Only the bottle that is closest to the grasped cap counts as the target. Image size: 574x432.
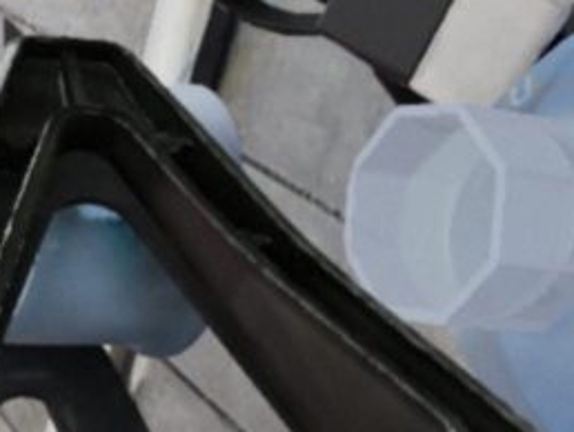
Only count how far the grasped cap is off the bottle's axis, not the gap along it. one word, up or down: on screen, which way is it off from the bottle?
down
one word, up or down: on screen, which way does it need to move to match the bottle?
up
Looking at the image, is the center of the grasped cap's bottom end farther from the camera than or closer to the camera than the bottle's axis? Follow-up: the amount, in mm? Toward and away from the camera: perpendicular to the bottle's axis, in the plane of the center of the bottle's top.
Farther, 12.0 mm
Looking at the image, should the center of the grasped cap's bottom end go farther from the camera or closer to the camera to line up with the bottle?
Closer
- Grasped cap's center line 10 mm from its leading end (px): (96, 210)
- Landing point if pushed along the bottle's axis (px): (347, 243)
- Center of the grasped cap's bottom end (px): (172, 220)
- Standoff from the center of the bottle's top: 27.3 mm
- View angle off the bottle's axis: 46°
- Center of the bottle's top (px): (418, 210)
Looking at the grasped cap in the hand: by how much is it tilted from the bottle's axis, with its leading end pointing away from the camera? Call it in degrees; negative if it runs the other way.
-8
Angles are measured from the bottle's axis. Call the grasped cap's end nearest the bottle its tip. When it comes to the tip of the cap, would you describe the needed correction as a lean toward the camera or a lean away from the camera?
Away
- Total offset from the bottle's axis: 13.2 mm
